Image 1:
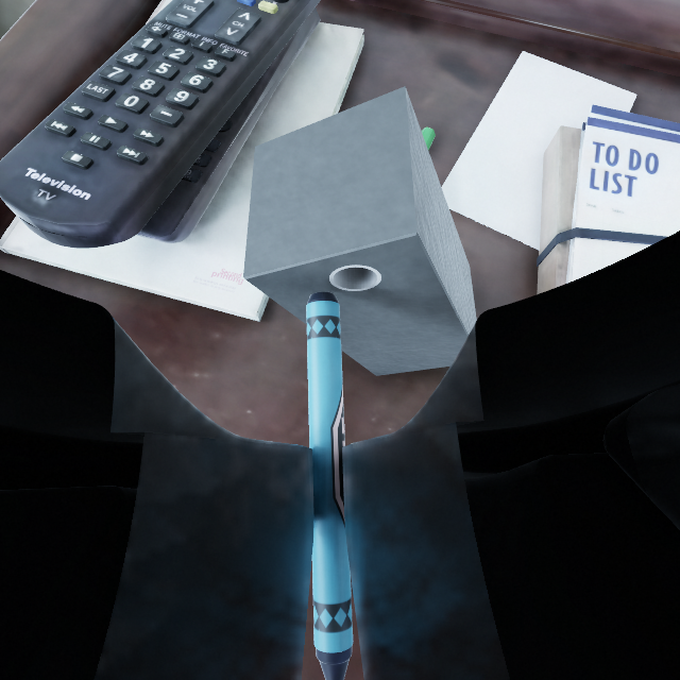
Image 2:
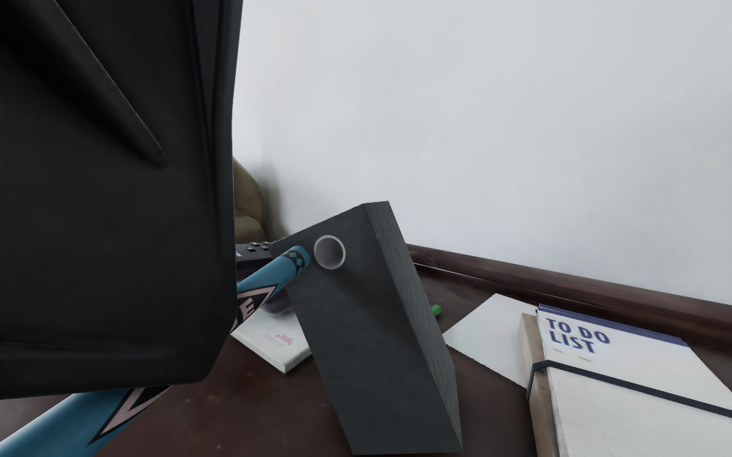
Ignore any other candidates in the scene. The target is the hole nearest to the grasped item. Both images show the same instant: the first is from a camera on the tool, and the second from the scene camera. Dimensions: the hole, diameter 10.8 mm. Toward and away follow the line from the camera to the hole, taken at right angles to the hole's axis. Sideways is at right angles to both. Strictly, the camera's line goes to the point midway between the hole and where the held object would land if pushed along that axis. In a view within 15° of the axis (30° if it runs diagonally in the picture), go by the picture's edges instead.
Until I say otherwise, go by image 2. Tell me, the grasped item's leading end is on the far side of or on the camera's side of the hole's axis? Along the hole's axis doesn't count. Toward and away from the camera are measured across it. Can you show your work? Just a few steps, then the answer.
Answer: Image 2: leading end at (304, 253), hole at (329, 252)
Image 1: leading end at (322, 293), hole at (355, 278)
Let g be the gap along the axis, d the offset away from image 2's camera, and s the offset downward in image 2
s ≈ -3.6 mm
In image 2 it looks 8.0 mm out along the axis: 0.5 g + 0.87 d + 0.04 s = 8.0
In image 1 it looks 3.4 mm out along the axis: 0.87 g + 0.22 d + 0.44 s = 3.4
Solving: g = 3.9 mm, d = 7.1 mm
So: Far side
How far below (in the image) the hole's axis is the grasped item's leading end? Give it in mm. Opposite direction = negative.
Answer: -3.6
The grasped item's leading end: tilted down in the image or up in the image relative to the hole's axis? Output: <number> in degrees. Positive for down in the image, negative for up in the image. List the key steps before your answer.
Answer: Leading end at (304, 253)
50 mm back along its center line: (139, 381)
If it were straight, that would be at (118, 333)
The difference has a component of 53.0 px down in the image
At about 6.56 px/mm, that's 53.0 / 6.56 = 8.1 mm
Its rear end leans asin(8.1 / 50) = 9° that way, so its leading end points up in the image
So: -9
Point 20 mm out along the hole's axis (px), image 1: (356, 356)
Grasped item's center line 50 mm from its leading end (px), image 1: (329, 513)
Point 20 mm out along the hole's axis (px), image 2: (297, 269)
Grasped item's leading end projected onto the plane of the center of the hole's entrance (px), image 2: (309, 250)
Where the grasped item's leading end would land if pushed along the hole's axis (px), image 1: (322, 279)
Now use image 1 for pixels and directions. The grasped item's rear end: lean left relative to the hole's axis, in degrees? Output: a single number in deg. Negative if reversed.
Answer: -2
